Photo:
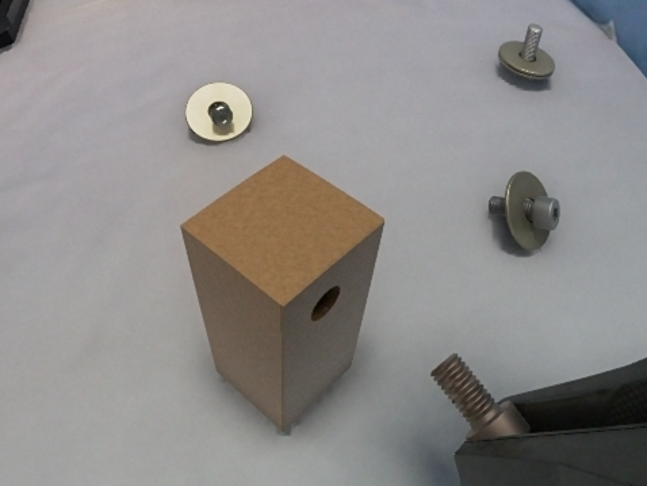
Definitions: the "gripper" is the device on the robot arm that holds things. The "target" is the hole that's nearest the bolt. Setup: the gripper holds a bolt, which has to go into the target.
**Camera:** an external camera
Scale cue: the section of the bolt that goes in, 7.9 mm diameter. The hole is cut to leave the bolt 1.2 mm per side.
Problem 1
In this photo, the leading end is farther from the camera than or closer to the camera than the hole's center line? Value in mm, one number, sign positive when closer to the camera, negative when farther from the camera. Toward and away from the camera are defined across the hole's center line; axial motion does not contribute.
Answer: +1
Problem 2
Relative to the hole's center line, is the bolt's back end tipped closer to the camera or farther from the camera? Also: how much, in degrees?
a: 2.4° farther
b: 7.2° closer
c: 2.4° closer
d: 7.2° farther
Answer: d
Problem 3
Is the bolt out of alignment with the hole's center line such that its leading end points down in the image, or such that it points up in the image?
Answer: up
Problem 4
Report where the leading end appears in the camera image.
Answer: (442, 362)
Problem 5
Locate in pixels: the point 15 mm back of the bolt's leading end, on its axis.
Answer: (484, 415)
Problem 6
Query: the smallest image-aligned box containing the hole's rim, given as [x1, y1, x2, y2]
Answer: [310, 285, 340, 321]
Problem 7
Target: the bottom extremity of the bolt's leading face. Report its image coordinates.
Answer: (428, 374)
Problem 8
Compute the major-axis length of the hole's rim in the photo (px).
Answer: 44
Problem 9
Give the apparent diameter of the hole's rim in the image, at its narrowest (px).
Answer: 15
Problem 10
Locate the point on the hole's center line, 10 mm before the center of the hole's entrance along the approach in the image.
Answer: (358, 329)
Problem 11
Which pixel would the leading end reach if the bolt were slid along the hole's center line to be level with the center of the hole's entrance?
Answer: (340, 283)
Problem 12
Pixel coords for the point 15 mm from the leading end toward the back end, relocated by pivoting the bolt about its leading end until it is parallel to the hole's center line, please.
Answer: (494, 406)
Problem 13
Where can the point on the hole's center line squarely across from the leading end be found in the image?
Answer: (425, 384)
